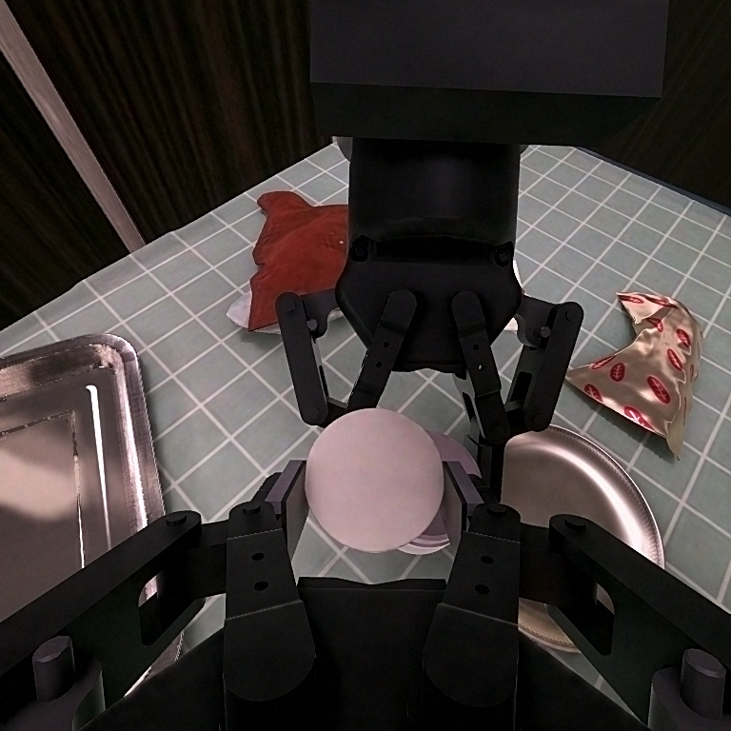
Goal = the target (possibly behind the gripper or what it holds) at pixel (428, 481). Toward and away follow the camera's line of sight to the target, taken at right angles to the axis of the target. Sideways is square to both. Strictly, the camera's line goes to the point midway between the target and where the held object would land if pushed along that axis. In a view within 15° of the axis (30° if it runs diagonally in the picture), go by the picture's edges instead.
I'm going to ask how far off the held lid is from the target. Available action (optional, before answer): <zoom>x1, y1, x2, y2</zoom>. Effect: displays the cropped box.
<zoom>230, 300, 600, 670</zoom>
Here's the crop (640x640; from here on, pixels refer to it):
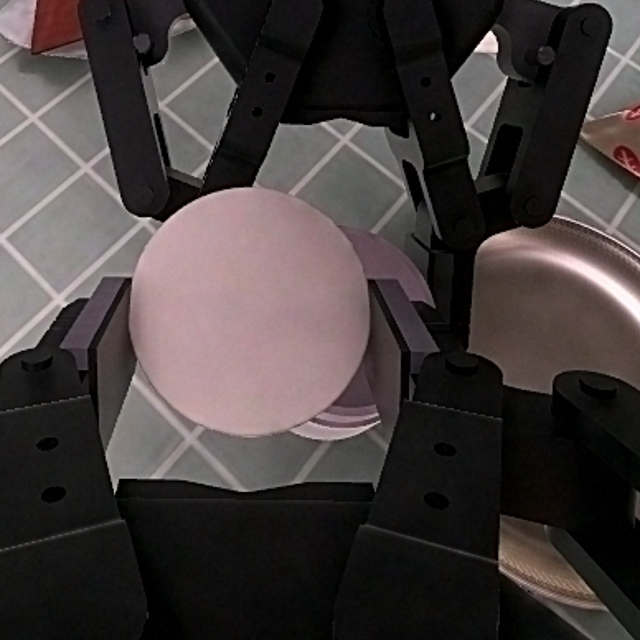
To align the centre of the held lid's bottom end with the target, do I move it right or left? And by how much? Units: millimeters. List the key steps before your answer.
Lower end at (249, 310), target at (343, 313)
Gap along the axis ≈ 4.3 mm
Pushed straight on, it lands at (248, 315)
Its miss has a component of 85.8 px left
Scale that way ≈ 4.29 px/mm
Offset = 85.8 / 4.29 = 20.0 mm
Final answer: Right, 20.0 mm
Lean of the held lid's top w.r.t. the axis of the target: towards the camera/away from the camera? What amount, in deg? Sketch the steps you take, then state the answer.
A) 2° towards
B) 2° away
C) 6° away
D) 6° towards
Lower end at (249, 310)
10 mm back along its center line: (248, 302)
If it were straight, that would be at (252, 298)
The difference has a component of 4.6 px towards the camera
At about 4.53 px/mm, that's 4.6 / 4.53 = 1.0 mm
Its top leans asin(1.0 / 10) = 6° that way, so its lower end points away from the camera
Final answer: D
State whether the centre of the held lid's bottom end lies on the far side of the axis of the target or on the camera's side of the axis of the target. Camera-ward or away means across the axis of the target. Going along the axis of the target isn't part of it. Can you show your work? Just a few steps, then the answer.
Lower end at (249, 310), target at (343, 313)
Gap along the axis ≈ 4.3 mm
Pushed straight on, it lands at (248, 315)
Its miss has a component of 44.6 px towards the camera
Scale that way ≈ 4.14 px/mm
Offset = 44.6 / 4.14 = 10.8 mm
Final answer: Camera's side
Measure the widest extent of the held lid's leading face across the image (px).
235 px
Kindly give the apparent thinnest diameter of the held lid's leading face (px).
227 px
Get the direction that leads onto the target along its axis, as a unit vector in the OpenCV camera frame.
[-0.04, 0.52, 0.85]
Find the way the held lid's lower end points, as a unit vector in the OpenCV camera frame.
[0.03, 0.45, 0.89]
